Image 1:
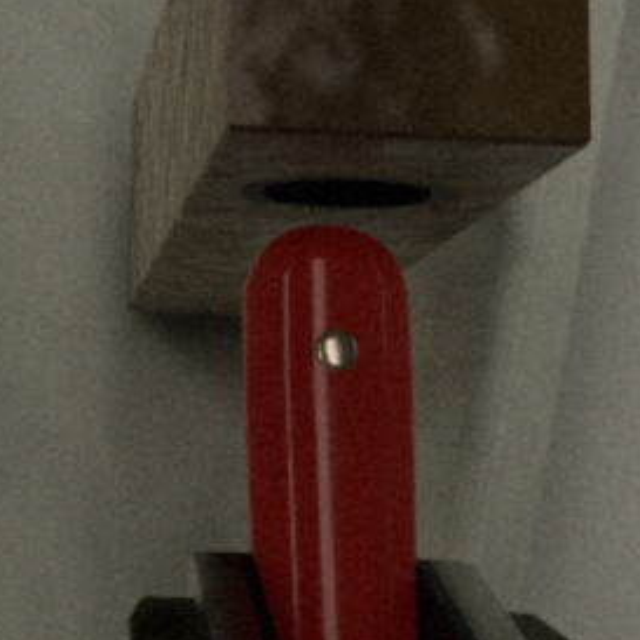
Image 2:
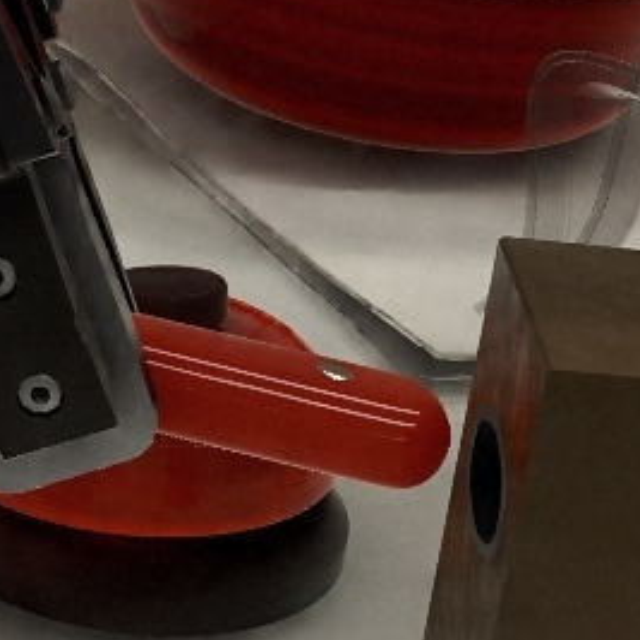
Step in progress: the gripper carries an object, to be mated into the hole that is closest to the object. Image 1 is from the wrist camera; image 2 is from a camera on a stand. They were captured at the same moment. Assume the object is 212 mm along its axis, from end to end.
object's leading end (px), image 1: (323, 228)
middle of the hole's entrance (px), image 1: (346, 193)
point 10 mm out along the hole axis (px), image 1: (345, 282)
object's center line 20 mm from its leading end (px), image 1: (328, 404)
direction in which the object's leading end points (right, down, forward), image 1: [0.04, -0.95, 0.31]
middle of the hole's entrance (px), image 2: (485, 481)
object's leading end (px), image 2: (447, 443)
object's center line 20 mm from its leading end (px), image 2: (284, 405)
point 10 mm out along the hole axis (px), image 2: (401, 474)
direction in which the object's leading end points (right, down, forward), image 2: [0.91, 0.22, 0.34]
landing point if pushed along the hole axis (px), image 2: (485, 446)
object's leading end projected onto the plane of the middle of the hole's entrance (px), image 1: (323, 186)
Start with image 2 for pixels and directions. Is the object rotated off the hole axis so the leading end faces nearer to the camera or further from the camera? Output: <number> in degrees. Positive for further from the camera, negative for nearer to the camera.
+5
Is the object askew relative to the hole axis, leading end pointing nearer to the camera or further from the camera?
further
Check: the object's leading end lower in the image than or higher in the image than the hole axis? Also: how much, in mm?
higher, 4.0 mm
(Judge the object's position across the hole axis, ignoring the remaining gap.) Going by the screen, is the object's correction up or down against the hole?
The correction is down on the screen.
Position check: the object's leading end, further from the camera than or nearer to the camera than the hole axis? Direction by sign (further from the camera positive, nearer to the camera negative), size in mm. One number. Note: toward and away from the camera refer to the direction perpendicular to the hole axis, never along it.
+1.4
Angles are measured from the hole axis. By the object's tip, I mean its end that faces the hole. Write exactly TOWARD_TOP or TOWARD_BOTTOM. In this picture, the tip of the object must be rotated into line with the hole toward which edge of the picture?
TOWARD_TOP
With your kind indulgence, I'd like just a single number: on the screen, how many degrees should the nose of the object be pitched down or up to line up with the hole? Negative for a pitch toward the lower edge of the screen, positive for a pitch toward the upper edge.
+8°
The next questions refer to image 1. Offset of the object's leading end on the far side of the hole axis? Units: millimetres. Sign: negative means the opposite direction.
-3.5
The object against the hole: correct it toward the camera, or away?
away
